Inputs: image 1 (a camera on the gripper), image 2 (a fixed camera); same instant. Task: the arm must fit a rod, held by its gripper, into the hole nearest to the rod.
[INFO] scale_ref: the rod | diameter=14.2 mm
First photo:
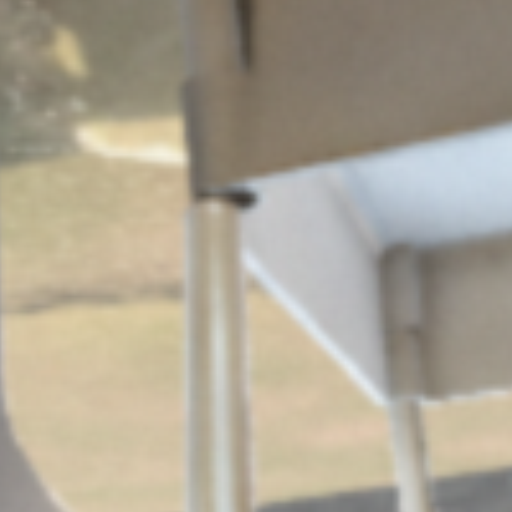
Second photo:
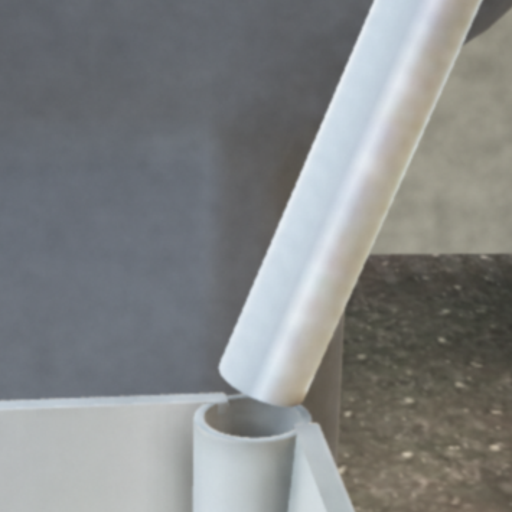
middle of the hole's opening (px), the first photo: (228, 201)
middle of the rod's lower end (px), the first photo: (213, 216)
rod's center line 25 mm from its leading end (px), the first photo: (215, 296)
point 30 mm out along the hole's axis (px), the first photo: (240, 316)
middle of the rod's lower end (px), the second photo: (260, 384)
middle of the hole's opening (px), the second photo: (253, 416)
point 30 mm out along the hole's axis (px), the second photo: (257, 233)
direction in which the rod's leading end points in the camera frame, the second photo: [-0.40, 0.86, 0.32]
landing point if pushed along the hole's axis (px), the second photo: (260, 406)
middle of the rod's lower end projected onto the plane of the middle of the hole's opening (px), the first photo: (211, 202)
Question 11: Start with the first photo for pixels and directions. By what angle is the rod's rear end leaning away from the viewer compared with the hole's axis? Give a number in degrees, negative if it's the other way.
-20
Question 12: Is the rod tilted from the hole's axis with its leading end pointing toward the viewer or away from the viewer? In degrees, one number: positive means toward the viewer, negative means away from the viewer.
-20
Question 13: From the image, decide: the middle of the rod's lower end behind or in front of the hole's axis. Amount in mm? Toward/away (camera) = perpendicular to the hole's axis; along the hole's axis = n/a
1 mm in front
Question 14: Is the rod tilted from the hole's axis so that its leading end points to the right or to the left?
right
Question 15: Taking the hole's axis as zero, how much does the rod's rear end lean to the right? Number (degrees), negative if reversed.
-3
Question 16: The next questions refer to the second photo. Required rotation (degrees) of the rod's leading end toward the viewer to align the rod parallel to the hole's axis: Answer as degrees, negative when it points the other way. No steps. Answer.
0
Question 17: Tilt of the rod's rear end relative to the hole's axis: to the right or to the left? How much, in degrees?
20 degrees right
